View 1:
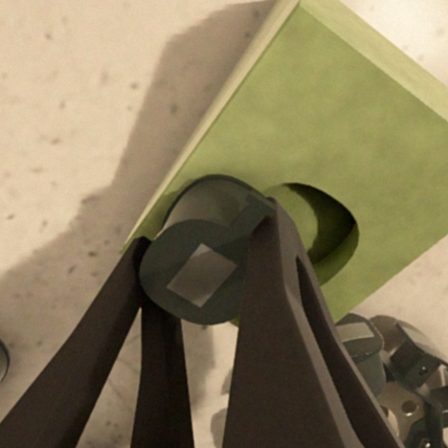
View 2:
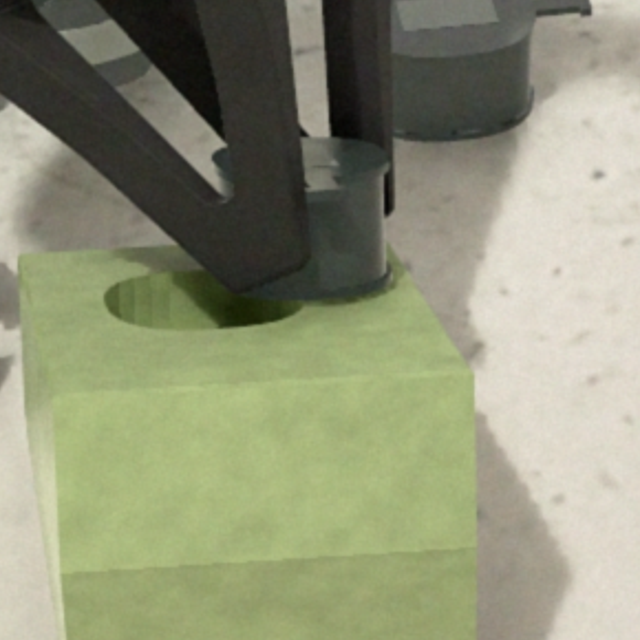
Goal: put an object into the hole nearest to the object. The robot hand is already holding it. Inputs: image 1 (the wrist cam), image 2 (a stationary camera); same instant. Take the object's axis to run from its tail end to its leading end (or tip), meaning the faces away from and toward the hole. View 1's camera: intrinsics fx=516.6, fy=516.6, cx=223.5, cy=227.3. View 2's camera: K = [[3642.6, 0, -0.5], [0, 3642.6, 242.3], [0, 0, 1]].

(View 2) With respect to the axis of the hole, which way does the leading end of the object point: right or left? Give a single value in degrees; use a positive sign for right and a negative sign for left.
0
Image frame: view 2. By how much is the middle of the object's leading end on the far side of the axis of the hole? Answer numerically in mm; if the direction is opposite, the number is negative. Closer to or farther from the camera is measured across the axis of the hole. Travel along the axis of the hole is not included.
10.0
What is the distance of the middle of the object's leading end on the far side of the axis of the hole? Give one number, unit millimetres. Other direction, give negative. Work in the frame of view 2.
10.0
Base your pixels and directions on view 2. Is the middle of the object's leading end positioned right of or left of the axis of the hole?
Right
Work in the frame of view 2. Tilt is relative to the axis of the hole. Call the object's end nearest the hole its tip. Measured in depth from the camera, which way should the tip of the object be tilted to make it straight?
Away from the camera
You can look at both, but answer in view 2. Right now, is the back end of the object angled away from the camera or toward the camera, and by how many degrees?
Away from the camera, 2 degrees
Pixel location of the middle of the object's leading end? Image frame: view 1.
(219, 227)
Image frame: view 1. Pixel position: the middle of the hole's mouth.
(289, 243)
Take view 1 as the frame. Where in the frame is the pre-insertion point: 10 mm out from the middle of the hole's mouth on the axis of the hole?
(285, 266)
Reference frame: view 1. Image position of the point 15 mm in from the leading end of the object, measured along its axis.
(206, 262)
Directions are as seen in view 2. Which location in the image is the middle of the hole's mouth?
(203, 298)
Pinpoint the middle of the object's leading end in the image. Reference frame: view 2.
(303, 277)
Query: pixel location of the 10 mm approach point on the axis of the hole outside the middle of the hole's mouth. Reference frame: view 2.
(201, 239)
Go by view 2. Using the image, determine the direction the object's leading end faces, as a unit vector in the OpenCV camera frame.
[0.05, 0.97, 0.22]
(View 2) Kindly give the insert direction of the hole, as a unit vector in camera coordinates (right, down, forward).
[0.05, 0.97, 0.25]
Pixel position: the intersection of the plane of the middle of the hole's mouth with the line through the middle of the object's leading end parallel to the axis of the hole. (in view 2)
(303, 279)
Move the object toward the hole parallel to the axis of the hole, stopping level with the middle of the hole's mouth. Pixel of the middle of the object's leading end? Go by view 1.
(219, 226)
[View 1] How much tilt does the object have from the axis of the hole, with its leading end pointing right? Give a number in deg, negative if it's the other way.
1
